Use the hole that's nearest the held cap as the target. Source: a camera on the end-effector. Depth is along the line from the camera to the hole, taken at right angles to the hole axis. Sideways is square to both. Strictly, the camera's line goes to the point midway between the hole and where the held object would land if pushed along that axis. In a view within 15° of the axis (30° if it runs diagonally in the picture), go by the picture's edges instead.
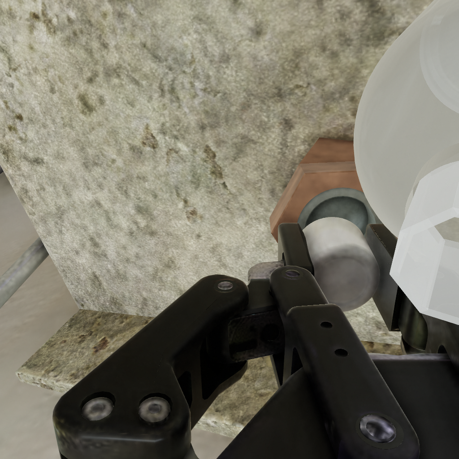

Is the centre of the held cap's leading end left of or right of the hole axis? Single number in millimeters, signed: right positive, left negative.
-7.1
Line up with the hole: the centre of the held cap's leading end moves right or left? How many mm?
right, 7.1 mm
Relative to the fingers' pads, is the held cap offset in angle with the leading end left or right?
right
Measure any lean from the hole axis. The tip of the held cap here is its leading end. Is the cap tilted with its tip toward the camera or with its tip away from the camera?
It's tilted 6° with its tip toward the camera.
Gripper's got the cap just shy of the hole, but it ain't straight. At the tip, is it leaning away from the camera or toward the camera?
Toward
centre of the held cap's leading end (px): x=329, y=249
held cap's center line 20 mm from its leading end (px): x=339, y=275
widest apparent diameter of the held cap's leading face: 72 px
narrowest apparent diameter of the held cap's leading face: 63 px
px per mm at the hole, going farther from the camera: 2.3
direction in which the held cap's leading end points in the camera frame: [0.04, -0.39, 0.92]
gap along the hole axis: 23.4 mm
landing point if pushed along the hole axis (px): x=321, y=231
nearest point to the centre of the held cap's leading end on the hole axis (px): x=351, y=248
